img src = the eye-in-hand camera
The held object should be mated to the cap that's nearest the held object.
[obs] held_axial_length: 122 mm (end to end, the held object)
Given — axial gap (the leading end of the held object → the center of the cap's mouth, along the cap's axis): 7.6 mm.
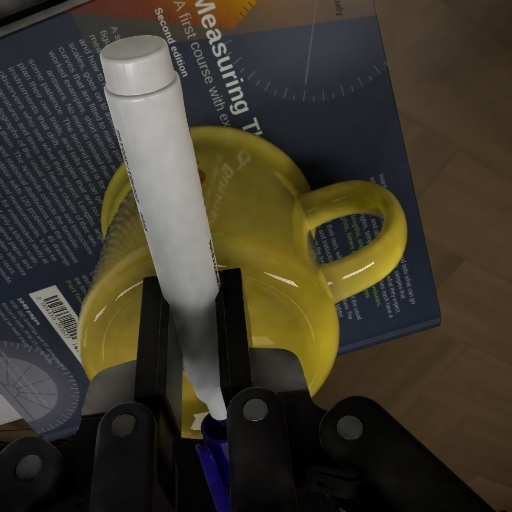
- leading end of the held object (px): [224, 424]
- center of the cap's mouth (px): [223, 424]
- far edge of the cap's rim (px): [219, 409]
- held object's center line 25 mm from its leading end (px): [212, 375]
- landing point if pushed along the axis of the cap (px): [228, 439]

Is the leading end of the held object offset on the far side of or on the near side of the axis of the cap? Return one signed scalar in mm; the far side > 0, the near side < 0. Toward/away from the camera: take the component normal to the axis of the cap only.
-7.0

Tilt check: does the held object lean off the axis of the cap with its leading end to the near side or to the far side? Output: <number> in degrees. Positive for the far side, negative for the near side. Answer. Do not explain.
7

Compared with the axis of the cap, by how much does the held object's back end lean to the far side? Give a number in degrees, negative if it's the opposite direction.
-7

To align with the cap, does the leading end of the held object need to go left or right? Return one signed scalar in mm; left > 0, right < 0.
0.4
